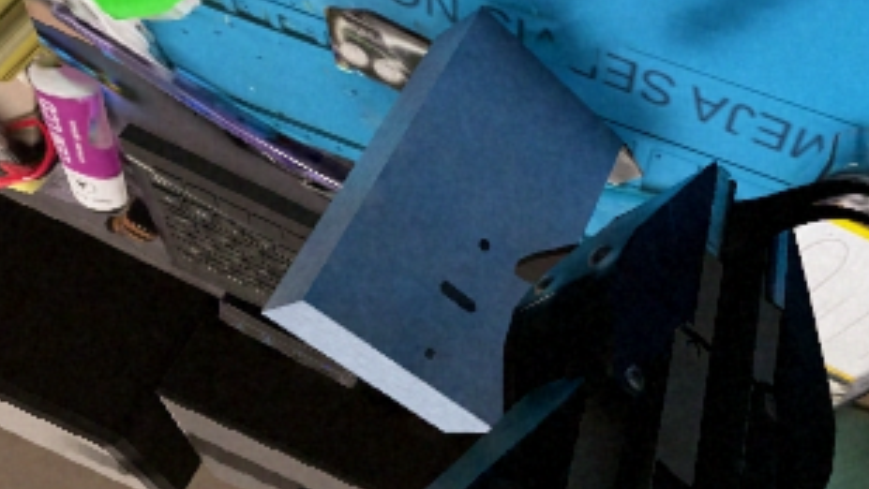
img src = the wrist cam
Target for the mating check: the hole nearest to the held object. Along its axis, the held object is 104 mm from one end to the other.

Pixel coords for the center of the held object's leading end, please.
(521, 274)
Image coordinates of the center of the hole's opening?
(458, 297)
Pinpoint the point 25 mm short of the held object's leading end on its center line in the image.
(578, 261)
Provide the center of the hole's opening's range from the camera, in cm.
24.1 cm
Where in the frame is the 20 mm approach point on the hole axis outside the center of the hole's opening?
(499, 288)
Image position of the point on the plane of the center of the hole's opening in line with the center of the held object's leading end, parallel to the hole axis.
(464, 287)
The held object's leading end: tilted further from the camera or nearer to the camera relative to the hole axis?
further
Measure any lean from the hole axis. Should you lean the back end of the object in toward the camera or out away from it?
away
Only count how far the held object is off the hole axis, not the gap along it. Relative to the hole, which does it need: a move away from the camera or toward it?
toward
